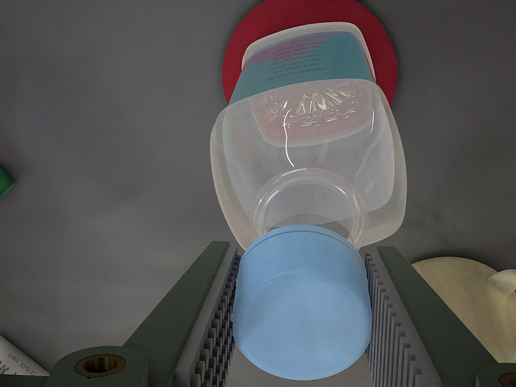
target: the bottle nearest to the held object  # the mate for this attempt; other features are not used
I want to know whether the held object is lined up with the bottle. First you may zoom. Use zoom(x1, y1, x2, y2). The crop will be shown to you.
zoom(140, 87, 440, 387)
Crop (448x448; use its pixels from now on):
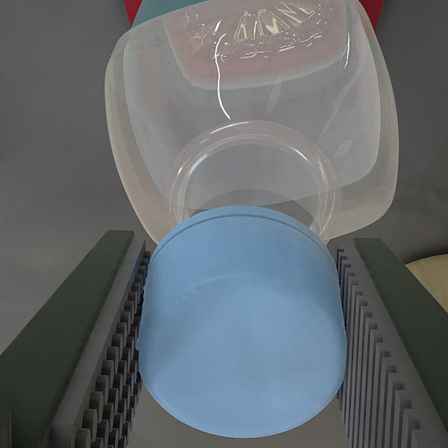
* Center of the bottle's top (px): (251, 204)
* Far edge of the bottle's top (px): (250, 279)
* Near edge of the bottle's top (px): (253, 121)
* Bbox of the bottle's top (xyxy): [162, 122, 342, 278]
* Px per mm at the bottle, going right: 5.4
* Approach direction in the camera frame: [0.08, -0.45, 0.89]
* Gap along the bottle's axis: 24.4 mm
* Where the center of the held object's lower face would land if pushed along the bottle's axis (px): (243, 211)

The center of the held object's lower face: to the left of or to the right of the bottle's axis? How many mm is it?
Left, 1.5 mm

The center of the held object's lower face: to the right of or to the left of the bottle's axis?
Left

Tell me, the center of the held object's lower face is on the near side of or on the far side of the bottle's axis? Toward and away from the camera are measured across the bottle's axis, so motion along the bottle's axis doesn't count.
Far side

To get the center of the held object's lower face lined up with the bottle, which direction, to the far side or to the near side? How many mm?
Near side, 1.7 mm

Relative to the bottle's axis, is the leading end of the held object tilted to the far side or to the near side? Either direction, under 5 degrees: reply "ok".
ok
